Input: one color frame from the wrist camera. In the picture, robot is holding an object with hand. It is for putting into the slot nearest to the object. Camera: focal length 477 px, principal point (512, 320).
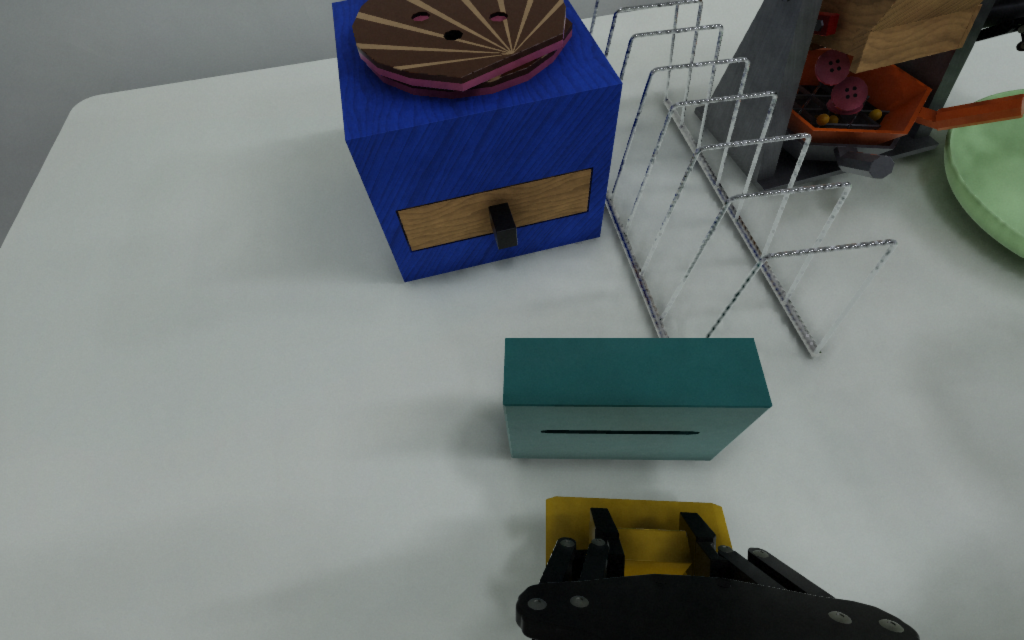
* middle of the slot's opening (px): (619, 432)
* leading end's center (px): (632, 501)
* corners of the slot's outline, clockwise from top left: (540, 429), (700, 431), (697, 434), (540, 433)
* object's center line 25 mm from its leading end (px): (640, 567)
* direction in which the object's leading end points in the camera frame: [0.05, -0.72, 0.69]
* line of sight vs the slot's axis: 72°
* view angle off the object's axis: 67°
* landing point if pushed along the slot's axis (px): (624, 427)
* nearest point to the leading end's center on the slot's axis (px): (626, 504)
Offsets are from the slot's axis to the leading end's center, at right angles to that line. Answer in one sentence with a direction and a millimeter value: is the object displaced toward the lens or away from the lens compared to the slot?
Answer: It is displaced 6.5 mm toward the lens.
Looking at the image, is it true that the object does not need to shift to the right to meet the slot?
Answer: Yes
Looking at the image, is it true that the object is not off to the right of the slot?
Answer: No
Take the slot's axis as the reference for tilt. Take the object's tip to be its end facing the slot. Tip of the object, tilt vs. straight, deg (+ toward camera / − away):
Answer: -12°
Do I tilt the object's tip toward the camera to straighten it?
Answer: Yes.
